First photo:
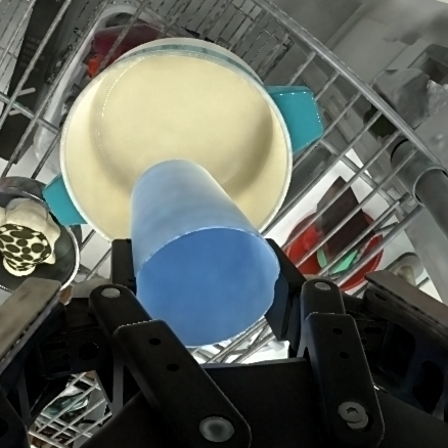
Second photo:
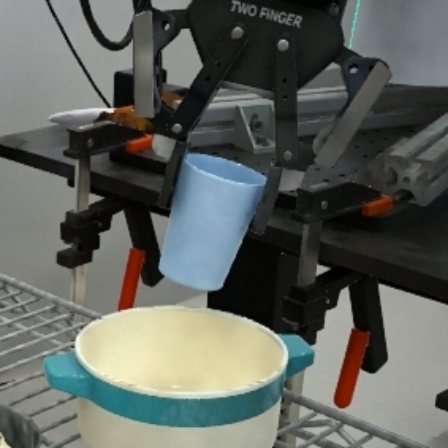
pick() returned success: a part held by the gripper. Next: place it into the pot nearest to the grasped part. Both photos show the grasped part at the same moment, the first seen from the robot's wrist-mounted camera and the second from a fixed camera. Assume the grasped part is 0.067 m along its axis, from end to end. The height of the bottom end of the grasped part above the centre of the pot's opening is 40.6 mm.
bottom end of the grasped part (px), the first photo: [173, 198]
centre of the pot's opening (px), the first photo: [174, 168]
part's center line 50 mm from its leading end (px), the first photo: [197, 263]
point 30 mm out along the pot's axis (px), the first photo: [169, 197]
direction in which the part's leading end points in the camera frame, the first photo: [-0.07, -0.45, 0.89]
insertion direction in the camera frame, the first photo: [0.17, -0.50, 0.85]
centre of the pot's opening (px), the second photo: [180, 346]
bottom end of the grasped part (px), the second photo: [189, 277]
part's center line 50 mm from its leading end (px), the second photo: [216, 197]
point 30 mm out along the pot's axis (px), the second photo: [183, 298]
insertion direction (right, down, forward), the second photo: [0.00, 0.92, 0.39]
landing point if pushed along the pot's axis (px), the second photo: [185, 342]
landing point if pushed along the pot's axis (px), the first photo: [179, 158]
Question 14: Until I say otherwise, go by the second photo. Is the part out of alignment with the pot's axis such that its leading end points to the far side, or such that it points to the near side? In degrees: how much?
near side, 2°
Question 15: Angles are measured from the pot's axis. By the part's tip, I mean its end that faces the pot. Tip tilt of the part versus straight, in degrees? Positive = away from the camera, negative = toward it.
-2°
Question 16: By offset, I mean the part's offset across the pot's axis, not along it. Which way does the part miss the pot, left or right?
right
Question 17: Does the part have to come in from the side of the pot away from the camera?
Yes
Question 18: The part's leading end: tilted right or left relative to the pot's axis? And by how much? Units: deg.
left, 14°
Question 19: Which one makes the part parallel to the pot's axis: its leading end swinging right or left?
right
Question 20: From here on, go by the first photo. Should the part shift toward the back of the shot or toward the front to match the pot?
Toward the back
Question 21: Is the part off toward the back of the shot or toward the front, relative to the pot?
Toward the front
